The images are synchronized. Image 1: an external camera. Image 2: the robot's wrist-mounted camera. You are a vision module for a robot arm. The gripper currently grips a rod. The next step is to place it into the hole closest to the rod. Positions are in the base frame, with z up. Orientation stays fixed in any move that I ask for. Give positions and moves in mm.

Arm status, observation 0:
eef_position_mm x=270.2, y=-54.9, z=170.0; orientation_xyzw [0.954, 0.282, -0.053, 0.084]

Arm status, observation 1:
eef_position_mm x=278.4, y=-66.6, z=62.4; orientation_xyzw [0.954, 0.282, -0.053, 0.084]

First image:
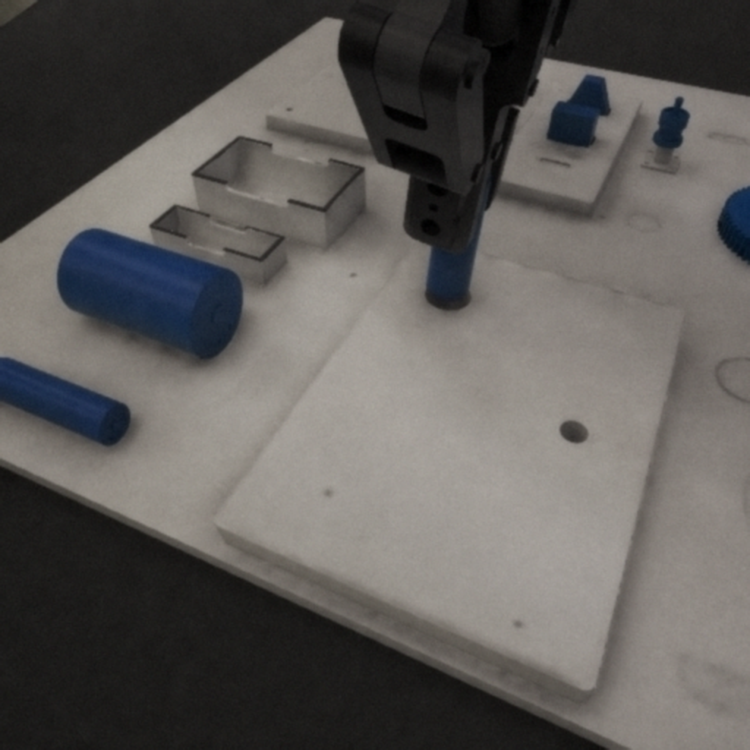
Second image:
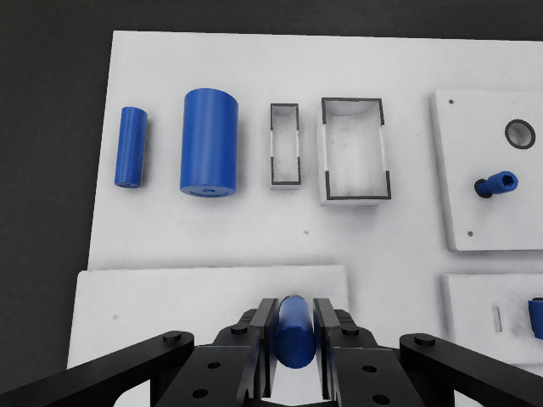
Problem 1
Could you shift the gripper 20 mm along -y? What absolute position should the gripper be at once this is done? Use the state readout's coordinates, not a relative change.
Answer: x=278.4, y=-86.6, z=62.4

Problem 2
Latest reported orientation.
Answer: [0.954, 0.282, -0.053, 0.084]

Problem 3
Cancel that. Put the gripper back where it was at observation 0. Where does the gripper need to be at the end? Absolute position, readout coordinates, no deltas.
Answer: x=270.2, y=-54.9, z=170.0
